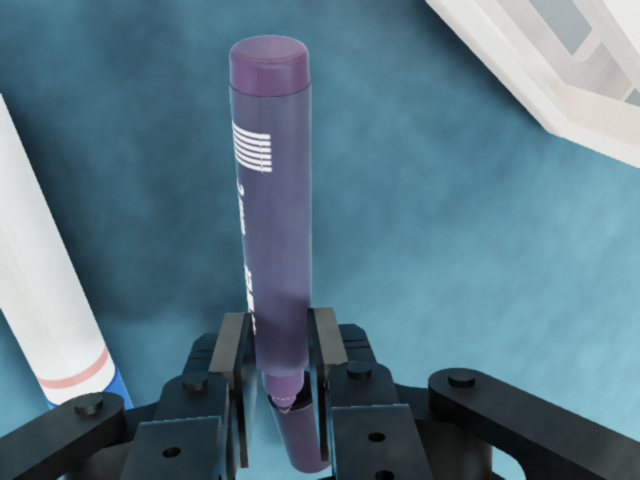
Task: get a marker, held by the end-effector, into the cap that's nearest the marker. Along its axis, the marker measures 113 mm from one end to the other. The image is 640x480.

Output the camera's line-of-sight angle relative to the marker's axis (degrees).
37
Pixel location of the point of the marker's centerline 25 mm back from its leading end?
(282, 355)
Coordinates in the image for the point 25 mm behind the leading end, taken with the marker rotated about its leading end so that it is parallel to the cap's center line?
(265, 352)
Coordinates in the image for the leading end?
(284, 411)
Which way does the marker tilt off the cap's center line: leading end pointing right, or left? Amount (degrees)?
10 deg left
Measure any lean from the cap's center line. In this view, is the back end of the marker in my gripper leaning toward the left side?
No
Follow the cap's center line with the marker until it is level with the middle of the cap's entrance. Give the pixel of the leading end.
(285, 413)
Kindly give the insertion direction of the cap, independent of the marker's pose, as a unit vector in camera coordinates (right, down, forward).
[0.18, 0.82, 0.53]
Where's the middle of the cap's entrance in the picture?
(294, 389)
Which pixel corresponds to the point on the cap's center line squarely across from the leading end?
(293, 387)
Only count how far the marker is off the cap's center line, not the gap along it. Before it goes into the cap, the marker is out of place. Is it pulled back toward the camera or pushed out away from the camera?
Pulled back
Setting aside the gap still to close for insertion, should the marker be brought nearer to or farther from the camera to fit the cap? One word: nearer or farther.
farther
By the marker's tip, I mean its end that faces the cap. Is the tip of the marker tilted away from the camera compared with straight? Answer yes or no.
yes
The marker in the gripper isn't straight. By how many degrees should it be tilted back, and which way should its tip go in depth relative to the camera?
7°, tip toward the camera
